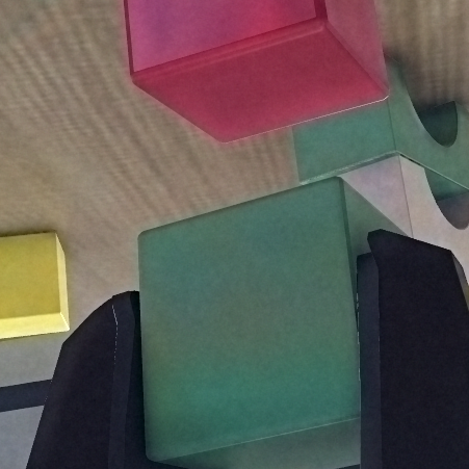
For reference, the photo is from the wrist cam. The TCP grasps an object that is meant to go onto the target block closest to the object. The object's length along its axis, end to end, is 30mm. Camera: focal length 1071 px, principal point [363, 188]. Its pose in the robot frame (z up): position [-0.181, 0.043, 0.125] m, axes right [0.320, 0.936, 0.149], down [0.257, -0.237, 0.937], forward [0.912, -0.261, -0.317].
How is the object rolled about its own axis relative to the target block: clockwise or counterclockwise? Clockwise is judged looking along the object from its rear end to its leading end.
Counterclockwise
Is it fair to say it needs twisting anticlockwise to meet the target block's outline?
No
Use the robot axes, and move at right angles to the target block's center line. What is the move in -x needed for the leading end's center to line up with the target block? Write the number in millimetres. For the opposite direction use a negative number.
-0.2
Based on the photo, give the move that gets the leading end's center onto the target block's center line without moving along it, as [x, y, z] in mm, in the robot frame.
[0.2, 0.3, 0.0]
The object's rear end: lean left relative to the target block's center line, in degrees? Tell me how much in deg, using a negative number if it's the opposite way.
+1.8
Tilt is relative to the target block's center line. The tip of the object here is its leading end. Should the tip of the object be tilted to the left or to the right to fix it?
The tip should be tilted to the left.
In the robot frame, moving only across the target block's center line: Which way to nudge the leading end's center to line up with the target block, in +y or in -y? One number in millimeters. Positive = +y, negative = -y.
+0.3
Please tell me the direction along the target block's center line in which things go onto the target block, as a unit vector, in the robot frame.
[0.00, 0.00, -1.00]
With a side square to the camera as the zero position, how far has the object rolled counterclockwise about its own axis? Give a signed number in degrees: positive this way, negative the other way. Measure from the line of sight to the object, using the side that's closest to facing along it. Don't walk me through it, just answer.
+24.2
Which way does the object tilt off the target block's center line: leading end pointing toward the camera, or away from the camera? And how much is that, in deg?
Away, 5.4°
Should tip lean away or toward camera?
toward
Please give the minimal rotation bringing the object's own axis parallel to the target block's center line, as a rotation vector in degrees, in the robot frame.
[0, 6, 0]
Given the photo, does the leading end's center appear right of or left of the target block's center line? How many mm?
Left, 0.4 mm
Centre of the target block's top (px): [268, 93]
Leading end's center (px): [284, 236]
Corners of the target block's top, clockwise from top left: [126, 84], [326, 24], [393, 100], [221, 147]
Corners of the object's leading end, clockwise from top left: [133, 230], [339, 170], [419, 241], [241, 287]
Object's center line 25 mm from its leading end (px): [302, 416]
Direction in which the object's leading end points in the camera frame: [-0.12, -0.91, 0.41]
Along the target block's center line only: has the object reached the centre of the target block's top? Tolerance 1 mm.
No
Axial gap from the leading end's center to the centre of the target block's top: 21.7 mm
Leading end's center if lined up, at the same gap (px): [287, 235]
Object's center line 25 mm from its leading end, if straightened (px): [308, 418]
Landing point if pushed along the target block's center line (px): [265, 93]
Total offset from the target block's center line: 0.4 mm
